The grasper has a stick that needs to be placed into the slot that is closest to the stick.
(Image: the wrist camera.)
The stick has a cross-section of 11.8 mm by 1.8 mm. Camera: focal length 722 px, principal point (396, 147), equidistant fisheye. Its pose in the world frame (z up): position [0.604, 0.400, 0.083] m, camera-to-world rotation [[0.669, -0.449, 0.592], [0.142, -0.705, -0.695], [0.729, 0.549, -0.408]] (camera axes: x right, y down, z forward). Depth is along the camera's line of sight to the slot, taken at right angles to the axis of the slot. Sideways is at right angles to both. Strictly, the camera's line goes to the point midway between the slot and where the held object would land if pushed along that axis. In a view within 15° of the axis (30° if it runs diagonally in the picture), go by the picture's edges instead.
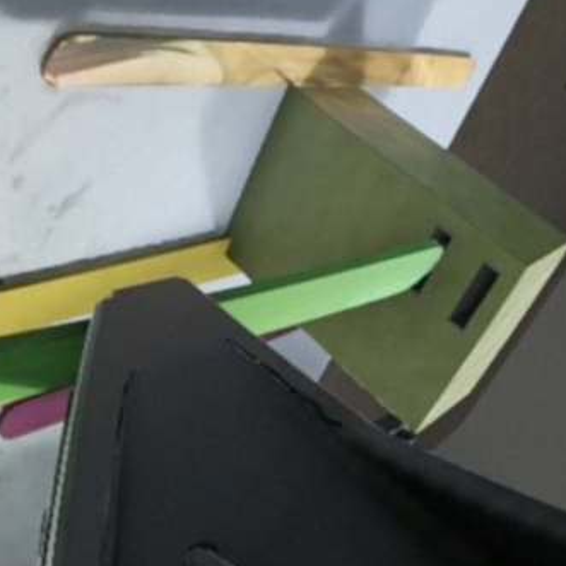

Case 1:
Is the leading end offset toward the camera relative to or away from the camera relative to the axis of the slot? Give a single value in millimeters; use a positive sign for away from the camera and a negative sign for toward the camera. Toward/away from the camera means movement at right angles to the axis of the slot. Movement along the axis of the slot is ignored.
-3

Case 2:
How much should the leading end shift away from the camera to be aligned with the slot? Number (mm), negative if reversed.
3

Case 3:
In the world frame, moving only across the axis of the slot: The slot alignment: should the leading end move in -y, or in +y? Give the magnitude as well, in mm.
-y, 2 mm

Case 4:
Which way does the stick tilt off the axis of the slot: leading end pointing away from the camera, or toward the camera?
Toward

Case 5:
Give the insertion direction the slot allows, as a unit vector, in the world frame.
[0.89, -0.46, 0.00]

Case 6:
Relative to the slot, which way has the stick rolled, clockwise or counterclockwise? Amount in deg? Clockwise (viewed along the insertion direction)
Clockwise, 10°

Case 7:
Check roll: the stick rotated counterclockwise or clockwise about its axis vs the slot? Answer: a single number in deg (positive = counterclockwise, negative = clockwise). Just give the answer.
-10

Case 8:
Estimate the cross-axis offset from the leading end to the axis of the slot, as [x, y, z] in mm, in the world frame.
[-1.1, -2.0, -1.9]

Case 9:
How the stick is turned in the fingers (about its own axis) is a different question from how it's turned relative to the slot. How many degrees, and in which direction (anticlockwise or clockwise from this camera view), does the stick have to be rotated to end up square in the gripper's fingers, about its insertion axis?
8°, anticlockwise

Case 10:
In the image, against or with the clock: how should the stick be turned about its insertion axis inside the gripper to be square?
against the clock

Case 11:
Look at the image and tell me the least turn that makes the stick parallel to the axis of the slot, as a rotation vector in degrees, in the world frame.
[2, 4, 0]

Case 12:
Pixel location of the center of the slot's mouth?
(427, 260)

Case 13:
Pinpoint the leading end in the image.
(429, 262)

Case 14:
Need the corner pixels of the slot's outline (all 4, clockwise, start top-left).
(437, 225), (452, 237), (418, 294), (404, 282)

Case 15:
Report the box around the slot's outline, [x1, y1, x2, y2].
[404, 225, 452, 294]

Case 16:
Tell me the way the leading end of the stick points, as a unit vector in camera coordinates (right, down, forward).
[0.57, -0.02, 0.82]

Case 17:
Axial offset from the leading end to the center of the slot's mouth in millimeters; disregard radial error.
4 mm

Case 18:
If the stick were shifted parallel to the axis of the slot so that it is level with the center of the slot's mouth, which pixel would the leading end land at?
(441, 257)

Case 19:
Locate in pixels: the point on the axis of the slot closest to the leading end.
(415, 265)
